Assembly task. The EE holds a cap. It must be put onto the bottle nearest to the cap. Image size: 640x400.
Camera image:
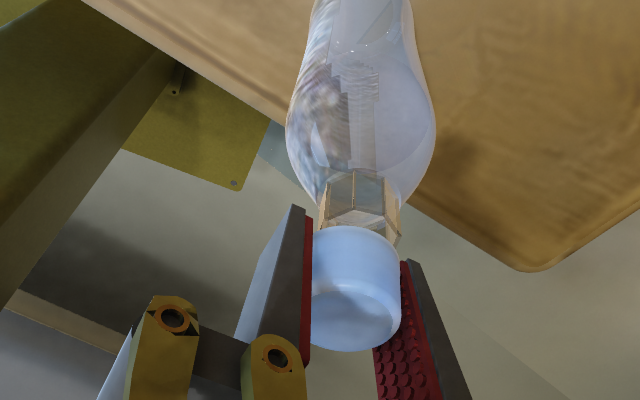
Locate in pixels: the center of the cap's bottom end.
(346, 261)

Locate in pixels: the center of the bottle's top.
(358, 239)

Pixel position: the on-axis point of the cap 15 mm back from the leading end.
(345, 300)

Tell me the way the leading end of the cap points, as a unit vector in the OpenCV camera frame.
[0.08, -0.63, 0.77]

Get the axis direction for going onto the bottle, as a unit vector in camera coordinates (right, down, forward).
[0.08, -0.62, 0.78]

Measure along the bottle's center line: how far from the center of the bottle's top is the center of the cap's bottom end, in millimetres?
6.0 mm

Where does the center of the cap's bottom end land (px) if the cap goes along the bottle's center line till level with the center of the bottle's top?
(347, 248)

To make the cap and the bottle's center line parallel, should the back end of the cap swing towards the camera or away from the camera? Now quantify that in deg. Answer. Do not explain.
1° towards

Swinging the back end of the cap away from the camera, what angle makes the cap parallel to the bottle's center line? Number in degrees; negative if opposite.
-1

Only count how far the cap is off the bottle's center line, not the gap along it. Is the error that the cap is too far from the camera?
Yes

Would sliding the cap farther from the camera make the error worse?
Yes
